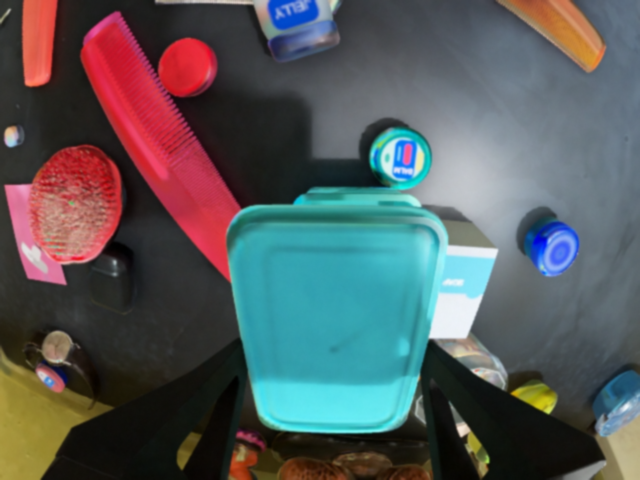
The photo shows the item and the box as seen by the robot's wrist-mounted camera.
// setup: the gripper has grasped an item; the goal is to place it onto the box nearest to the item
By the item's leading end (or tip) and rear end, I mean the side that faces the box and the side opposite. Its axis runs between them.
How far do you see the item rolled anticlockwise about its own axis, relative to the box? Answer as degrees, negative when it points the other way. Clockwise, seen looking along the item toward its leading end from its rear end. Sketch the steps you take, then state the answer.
Across its leading end, its midline runs from (245, 340) to (423, 341)
Matched to the box, that would run from (245, 340) to (423, 341)
So it's rolled about 0°
Answer: 0
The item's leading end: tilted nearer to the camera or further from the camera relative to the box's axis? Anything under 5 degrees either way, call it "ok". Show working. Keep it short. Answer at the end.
Leading end at (334, 343)
10 mm back along its center line: (334, 362)
If it were straight, that would be at (334, 362)
The difference has a component of 0.2 px nearer to the camera
At about 1.91 px/mm, that's 0.2 / 1.91 = 0.1 mm
Its rear end leans asin(0.1 / 10) = 1° that way, so its leading end points further from the camera
Answer: ok
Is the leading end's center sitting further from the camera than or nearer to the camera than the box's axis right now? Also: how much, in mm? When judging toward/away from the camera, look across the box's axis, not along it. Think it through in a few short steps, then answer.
Leading end at (334, 343), box at (354, 285)
Gap along the axis ≈ 65.2 mm
Pushed straight on, it lands at (333, 260)
Its miss has a component of 26.5 px nearer to the camera
Scale that way ≈ 1.54 px/mm
Offset = 26.5 / 1.54 = 17.2 mm
Answer: nearer, 17.2 mm
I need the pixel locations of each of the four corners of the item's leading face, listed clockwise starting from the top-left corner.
(225, 204), (448, 206), (402, 421), (261, 419)
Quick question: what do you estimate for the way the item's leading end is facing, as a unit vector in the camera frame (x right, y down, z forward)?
[0.03, -0.41, 0.91]
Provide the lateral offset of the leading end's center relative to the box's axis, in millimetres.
20.2 mm
